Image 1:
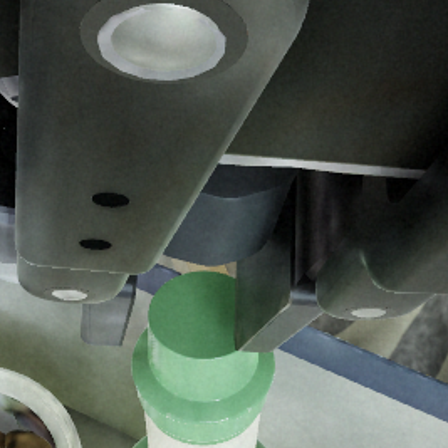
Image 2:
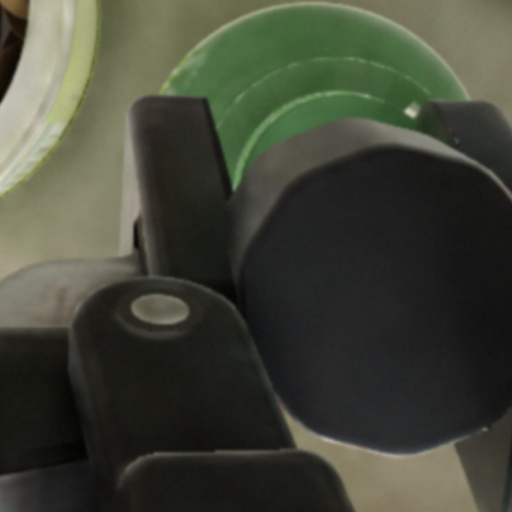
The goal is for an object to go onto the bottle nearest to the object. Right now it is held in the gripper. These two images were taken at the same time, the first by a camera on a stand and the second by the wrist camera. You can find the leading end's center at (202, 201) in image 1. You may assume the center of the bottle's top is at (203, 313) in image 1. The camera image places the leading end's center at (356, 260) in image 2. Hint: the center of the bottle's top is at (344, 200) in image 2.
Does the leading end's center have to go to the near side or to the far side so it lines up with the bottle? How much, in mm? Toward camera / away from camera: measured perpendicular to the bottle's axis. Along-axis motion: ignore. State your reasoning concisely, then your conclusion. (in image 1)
Leading end at (202, 201), bottle at (203, 313)
Gap along the axis ≈ 30.7 mm
Pushed straight on, it lands at (200, 328)
Its miss has a component of 15.7 px to the near side
Scale that way ≈ 4.53 px/mm
Offset = 15.7 / 4.53 = 3.5 mm
Answer: far side, 3.5 mm
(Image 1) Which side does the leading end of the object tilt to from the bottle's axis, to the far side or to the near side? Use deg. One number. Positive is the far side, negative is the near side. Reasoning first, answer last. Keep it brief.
If it were straight, the object would be seen about 45° from end-on
It's seen about 38° from end-on
Its rear end leans 45 - 38 = 7° to the near side, so its leading end points to the far side
Answer: 7
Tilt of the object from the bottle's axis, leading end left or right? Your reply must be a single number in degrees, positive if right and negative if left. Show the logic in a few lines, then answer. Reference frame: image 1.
Leading end at (202, 201)
10 mm back along its center line: (212, 154)
If it were straight, that would be at (202, 146)
The difference has a component of 10.2 px right
At about 7.57 px/mm, that's 10.2 / 7.57 = 1.3 mm
Its rear end leans asin(1.3 / 10) = 7° that way, so its leading end points left
Answer: -7
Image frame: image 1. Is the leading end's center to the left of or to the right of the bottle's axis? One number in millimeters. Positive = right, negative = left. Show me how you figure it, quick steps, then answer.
Leading end at (202, 201), bottle at (203, 313)
Gap along the axis ≈ 30.7 mm
Pushed straight on, it lands at (200, 328)
Its miss has a component of 2.9 px left
Scale that way ≈ 5.66 px/mm
Offset = 2.9 / 5.66 = 0.5 mm
Answer: -0.5
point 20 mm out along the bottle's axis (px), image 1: (205, 235)
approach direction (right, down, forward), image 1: [0.03, 0.55, 0.84]
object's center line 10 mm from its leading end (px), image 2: (381, 290)
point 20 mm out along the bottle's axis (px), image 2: (357, 210)
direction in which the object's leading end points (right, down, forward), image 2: [0.02, -0.10, 0.99]
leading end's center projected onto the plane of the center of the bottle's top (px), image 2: (337, 236)
